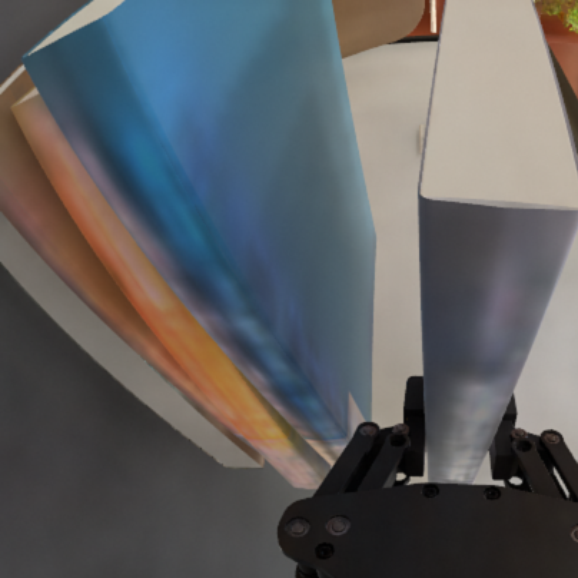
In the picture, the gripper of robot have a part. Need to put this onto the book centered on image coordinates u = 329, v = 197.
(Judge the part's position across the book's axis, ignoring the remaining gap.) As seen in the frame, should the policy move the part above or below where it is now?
Above

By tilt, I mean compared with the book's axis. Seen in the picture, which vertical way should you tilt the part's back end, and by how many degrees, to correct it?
Up, 6°
